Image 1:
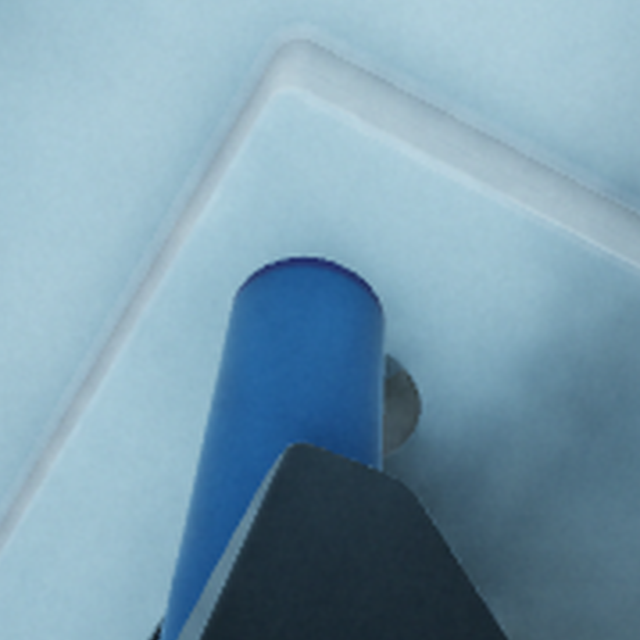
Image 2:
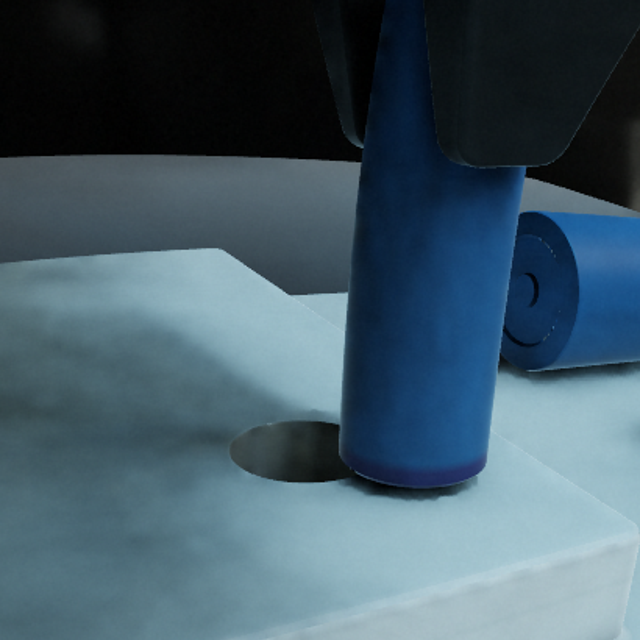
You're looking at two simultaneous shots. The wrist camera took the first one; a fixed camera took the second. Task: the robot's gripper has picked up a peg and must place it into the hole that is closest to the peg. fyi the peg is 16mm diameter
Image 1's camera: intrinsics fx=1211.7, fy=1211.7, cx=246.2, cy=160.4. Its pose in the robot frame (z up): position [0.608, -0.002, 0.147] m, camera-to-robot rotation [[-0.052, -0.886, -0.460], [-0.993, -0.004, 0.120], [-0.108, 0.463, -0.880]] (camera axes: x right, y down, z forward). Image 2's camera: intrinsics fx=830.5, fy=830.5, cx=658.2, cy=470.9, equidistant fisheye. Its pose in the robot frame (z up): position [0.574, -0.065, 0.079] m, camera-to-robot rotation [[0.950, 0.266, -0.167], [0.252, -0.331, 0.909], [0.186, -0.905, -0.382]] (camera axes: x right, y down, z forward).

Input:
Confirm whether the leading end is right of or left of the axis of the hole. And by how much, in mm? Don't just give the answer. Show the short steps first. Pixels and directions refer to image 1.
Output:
Leading end at (307, 319), hole at (342, 405)
Gap along the axis ≈ 1.2 mm
Pushed straight in, it lands at (308, 313)
Its miss has a component of 41.5 px left
Scale that way ≈ 9.36 px/mm
Offset = 41.5 / 9.36 = 4.4 mm
Answer: left, 4.4 mm
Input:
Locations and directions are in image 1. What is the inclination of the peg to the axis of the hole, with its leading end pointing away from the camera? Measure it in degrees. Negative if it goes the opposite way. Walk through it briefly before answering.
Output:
If it were straight, the peg would be seen about 35° from end-on
It's seen about 36° from end-on
Its rear end leans 36 - 35 = 1° farther from the camera, so its leading end points closer to the camera
Answer: -1
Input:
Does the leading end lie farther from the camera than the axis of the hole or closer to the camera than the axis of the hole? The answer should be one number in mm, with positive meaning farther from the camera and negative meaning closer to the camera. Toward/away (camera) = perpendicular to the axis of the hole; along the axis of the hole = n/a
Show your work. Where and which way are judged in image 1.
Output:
Image 1: leading end at (307, 319), hole at (342, 405)
Image 2: leading end at (412, 457), hole at (304, 448)
Let g be the gap along the axis, d the offset away from image 1's camera, and s the offset to the right in image 1
s ≈ -4.4 mm
In image 1 it looks -8.5 mm out along the axis: 0.63 g + 0.78 d + 0.02 s = -8.5
In image 2 it looks -0.8 mm out along the axis: 0.92 g + 0.27 d - 0.3 s = -0.8
Solving: g = 1.1 mm, d = -11.7 mm
Answer: -11.7
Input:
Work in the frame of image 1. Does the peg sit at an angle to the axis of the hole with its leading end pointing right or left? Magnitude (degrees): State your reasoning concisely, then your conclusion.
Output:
Leading end at (307, 319)
10 mm back along its center line: (300, 379)
If it were straight, that would be at (301, 379)
The difference has a component of 0.6 px left
At about 10.33 px/mm, that's 0.6 / 10.33 = 0.1 mm
Its rear end leans asin(0.1 / 10) = 1° that way, so its leading end points right
Answer: right, 1°
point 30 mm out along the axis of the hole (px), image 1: (329, 625)
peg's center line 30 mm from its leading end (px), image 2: (442, 173)
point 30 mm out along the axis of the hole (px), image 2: (322, 171)
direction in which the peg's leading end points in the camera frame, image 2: [-0.18, 0.91, 0.37]
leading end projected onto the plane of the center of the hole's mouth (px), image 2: (412, 467)
